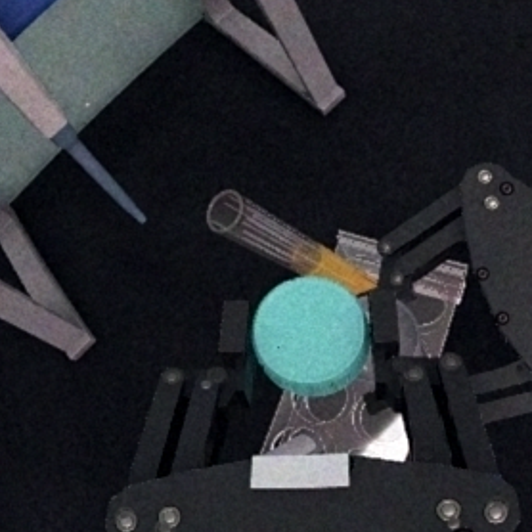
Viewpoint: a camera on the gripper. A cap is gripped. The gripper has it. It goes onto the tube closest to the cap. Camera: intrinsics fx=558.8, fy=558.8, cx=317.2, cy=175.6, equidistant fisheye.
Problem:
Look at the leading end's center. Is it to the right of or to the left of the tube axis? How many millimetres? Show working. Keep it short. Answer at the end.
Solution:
Leading end at [313, 341], tube at [374, 339]
Gap along the axis ≈ 6.0 mm
Pushed straight on, it lands at [317, 343]
Its miss has a component of 57.5 px to the left
Scale that way ≈ 3.22 px/mm
Offset = 57.5 / 3.22 = 17.9 mm
So: left, 17.9 mm

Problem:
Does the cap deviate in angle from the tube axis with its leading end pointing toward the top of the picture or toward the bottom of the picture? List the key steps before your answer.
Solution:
Leading end at [313, 341]
10 mm back along its center line: [310, 332]
If it were straight, that would be at [306, 336]
The difference has a component of 3.8 px toward the top of the picture
At about 3.45 px/mm, that's 3.8 / 3.45 = 1.1 mm
Its top leans asin(1.1 / 10) = 6° that way, so its leading end points toward the bottom of the picture
So: down

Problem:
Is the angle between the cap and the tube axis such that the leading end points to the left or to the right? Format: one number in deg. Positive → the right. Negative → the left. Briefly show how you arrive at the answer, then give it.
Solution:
Leading end at [313, 341]
10 mm back along its center line: [310, 332]
If it were straight, that would be at [306, 336]
The difference has a component of 3.8 px to the right
At about 3.46 px/mm, that's 3.8 / 3.46 = 1.1 mm
Its top leans asin(1.1 / 10) = 6° that way, so its leading end points to the left
So: -6

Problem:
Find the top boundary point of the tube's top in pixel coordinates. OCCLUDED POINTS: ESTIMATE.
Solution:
[373, 294]

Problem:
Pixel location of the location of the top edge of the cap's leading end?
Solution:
[314, 288]

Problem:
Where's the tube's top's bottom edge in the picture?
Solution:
[375, 384]

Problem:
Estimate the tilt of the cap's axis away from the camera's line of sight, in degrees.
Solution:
15°

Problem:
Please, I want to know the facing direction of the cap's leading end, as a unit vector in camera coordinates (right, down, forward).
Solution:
[0.08, 0.52, 0.85]

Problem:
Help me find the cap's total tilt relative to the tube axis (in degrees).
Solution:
9°
